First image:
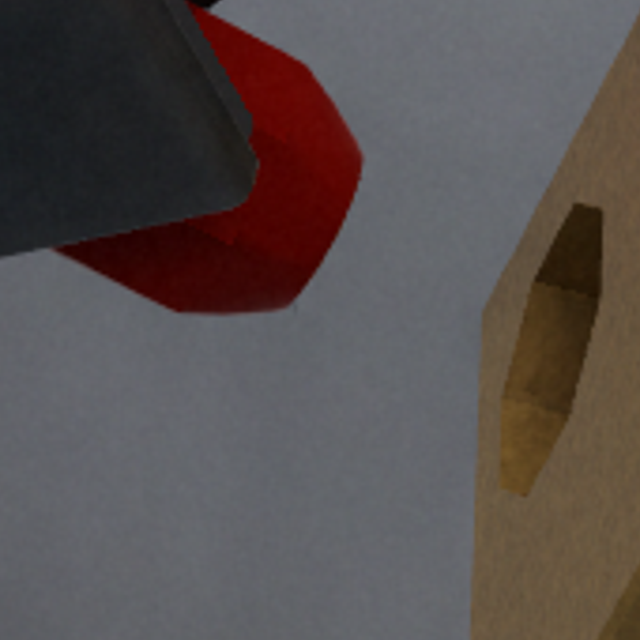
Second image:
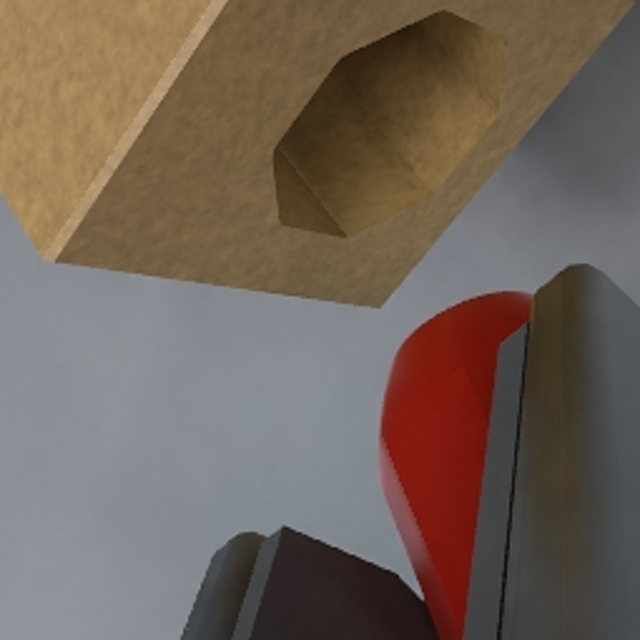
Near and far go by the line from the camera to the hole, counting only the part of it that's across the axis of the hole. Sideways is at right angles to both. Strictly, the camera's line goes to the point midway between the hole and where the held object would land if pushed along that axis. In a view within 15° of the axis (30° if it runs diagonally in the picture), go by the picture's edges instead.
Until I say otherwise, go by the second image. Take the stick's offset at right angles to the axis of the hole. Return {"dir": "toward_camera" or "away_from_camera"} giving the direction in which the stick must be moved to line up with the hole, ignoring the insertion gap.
{"dir": "toward_camera"}

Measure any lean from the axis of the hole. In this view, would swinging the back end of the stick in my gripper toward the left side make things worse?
Yes

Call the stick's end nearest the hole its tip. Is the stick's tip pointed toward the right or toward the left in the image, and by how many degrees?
Toward the right, 12°

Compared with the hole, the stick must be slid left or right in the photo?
Right

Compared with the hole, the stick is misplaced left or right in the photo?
Left

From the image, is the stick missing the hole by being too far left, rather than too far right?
Yes
